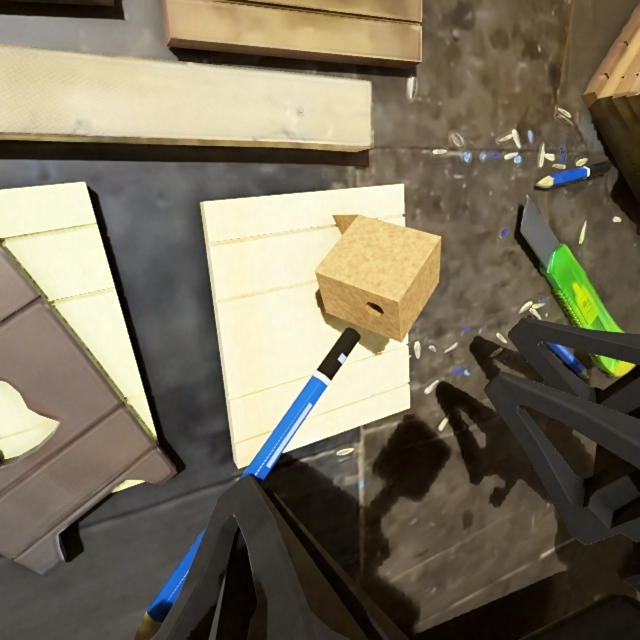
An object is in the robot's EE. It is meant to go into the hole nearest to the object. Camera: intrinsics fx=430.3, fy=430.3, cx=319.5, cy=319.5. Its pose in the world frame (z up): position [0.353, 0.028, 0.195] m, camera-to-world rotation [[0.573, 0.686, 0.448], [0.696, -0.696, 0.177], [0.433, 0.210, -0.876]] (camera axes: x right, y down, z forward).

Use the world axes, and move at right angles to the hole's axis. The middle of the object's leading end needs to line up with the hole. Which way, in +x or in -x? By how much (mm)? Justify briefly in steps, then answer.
Move right ≈ 1.8 mm, along [0.82, 0.17, 0.55]
Move away from the camera ≈ -3.3 mm, along [0.57, -0.24, -0.78]
x: 1.8 × 0.82 + -3.3 × 0.57 = -0.4 mm
Answer: -x, 0.4 mm
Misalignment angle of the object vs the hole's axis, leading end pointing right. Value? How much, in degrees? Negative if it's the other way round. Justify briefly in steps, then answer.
Leading end at [354, 330]
50 mm back along its center line: [282, 434]
If it were straight, that would be at [284, 433]
The difference has a component of 1.1 px left
At about 2.75 px/mm, that's 1.1 / 2.75 = 0.4 mm
Its back end leans asin(0.4 / 50) = 0° that way
Answer: 0
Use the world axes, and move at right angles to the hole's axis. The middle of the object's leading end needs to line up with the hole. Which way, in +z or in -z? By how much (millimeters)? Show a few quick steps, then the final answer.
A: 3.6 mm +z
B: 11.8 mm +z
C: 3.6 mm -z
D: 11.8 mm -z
Move right ≈ 1.8 mm, along [0.82, 0.17, 0.55]
Move away from the camera ≈ -3.3 mm, along [0.57, -0.24, -0.78]
z: 1.8 × 0.55 + -3.3 × -0.78 = 3.6 mm
Answer: A
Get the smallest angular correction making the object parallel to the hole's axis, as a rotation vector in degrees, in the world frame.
[-6, -1, -4]
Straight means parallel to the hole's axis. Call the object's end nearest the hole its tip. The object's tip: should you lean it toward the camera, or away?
away
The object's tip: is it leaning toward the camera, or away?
toward
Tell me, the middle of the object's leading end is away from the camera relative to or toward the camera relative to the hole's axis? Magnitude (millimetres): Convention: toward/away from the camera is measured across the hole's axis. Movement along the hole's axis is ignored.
Away, 3.3 mm
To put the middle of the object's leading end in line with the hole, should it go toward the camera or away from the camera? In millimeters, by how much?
Toward, 3.3 mm
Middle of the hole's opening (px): [374, 309]
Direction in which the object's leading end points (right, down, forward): [0.56, -0.77, 0.31]
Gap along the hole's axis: 11.6 mm
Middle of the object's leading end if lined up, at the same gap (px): [360, 330]
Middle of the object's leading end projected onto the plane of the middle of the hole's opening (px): [368, 310]
